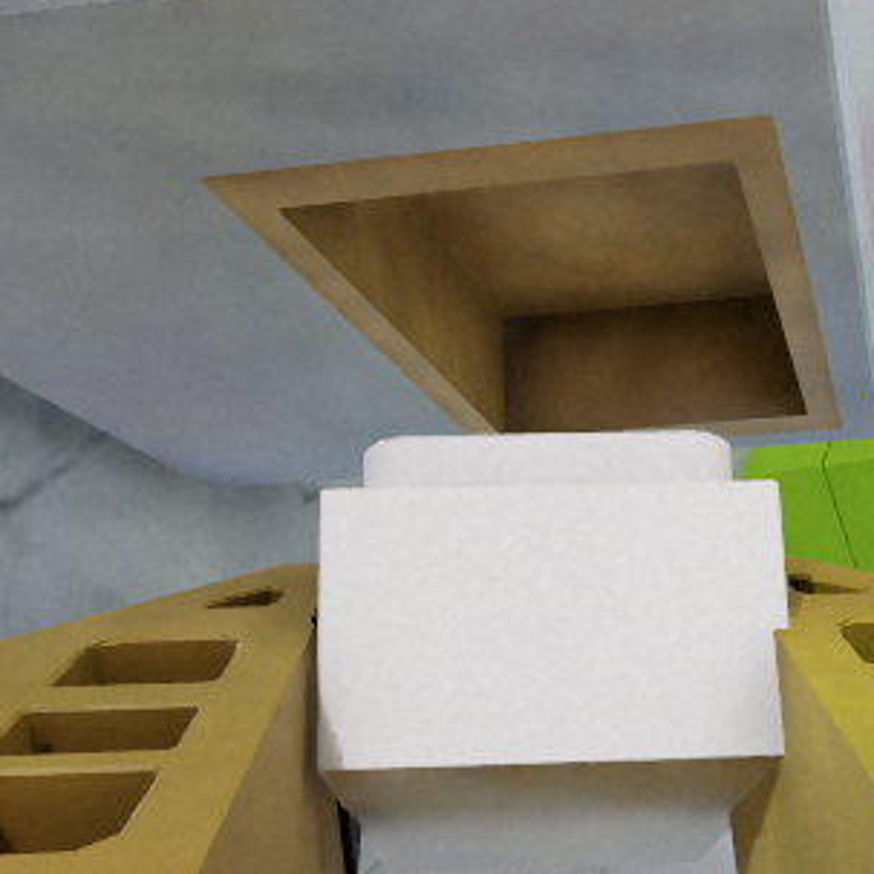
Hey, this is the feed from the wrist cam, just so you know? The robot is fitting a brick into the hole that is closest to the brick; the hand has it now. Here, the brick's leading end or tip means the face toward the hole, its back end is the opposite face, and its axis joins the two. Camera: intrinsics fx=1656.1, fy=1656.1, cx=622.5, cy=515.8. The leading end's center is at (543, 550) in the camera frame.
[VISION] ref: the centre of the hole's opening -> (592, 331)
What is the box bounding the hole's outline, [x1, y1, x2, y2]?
[276, 160, 808, 438]
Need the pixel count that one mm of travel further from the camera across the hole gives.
3.6
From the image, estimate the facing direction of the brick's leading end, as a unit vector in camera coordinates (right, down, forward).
[-0.04, -0.95, 0.31]
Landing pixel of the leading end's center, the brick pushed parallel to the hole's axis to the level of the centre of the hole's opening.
(539, 321)
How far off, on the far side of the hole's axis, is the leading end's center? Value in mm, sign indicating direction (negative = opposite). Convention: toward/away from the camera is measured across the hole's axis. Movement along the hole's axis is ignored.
-3
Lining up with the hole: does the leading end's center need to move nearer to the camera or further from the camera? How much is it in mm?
Further, 3 mm
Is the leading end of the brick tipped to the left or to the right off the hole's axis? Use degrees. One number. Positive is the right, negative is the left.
-1
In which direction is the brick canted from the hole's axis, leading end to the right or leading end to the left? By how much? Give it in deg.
Left, 1°
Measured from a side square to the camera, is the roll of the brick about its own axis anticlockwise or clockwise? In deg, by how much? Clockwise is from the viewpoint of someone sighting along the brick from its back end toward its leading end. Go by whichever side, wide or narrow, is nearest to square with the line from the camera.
Clockwise, 1°
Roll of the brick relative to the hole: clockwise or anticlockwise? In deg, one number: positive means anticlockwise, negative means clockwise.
-14
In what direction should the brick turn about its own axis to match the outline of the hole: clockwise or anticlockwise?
Anticlockwise
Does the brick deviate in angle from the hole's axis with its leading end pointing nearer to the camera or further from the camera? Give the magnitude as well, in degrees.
Further, 5°
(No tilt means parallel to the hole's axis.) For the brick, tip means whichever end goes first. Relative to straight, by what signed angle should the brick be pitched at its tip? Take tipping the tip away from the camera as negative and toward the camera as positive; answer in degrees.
+5°
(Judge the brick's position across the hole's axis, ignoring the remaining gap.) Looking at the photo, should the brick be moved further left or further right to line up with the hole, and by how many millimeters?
Further right, 5 mm
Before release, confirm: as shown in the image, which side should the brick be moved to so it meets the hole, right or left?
Right
